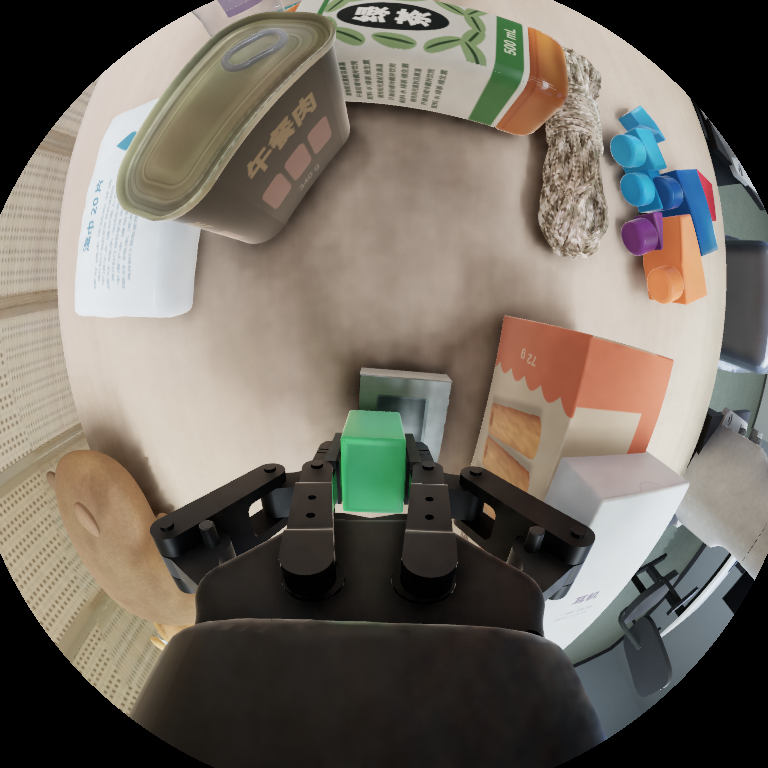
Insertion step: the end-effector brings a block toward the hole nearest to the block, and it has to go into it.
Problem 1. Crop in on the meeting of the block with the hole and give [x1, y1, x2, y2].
[280, 350, 480, 550]
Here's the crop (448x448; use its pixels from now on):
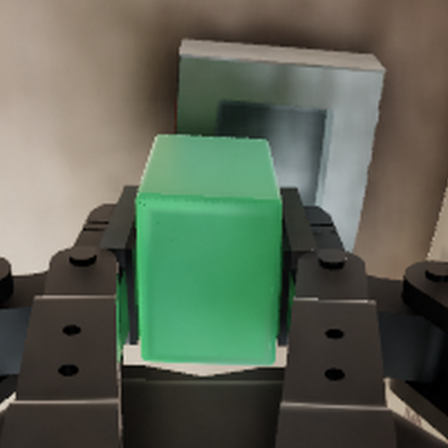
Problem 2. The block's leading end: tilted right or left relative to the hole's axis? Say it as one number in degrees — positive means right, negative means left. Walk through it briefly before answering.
Leading end at (211, 208)
30 mm back along its center line: (210, 265)
If it were straight, that would be at (208, 277)
The difference has a component of 2.0 px right
At about 4.78 px/mm, that's 2.0 / 4.78 = 0.4 mm
Its back end leans asin(0.4 / 30) = 1° that way, so its leading end points left
=> -1
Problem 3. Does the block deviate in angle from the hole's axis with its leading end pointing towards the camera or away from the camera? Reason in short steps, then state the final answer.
Leading end at (211, 208)
30 mm back along its center line: (210, 265)
If it were straight, that would be at (208, 277)
The difference has a component of 11.1 px towards the camera
At about 3.88 px/mm, that's 11.1 / 3.88 = 2.9 mm
Its back end leans asin(2.9 / 30) = 6° that way, so its leading end points away from the camera
=> away
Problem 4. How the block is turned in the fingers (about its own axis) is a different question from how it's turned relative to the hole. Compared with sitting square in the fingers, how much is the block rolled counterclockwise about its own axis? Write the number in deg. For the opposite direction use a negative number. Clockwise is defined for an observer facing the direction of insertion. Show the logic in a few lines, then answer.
Across its leading end, its midline runs from (155, 206) to (267, 209)
Square in the fingers, that would run from (155, 207) to (267, 208)
So it's rolled about 1° clockwise
=> -1
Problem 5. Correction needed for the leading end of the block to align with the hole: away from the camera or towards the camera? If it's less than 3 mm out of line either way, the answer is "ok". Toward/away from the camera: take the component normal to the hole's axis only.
towards
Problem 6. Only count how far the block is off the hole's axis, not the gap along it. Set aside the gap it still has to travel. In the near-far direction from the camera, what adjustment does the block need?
Move it nearer the camera.
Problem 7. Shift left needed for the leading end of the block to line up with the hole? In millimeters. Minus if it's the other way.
-15.0
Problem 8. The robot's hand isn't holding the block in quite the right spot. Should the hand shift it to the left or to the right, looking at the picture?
It should shift it to the right.
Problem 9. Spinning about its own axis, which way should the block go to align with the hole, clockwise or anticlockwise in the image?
It should go clockwise.
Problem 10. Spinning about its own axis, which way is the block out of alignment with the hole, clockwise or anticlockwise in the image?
It's out anticlockwise.
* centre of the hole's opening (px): (270, 178)
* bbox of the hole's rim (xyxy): [206, 99, 337, 247]
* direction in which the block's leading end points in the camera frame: [-0.02, -0.21, 0.98]
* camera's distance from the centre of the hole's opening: 16.5 cm
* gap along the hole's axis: 4.6 mm
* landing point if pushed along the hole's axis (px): (212, 199)
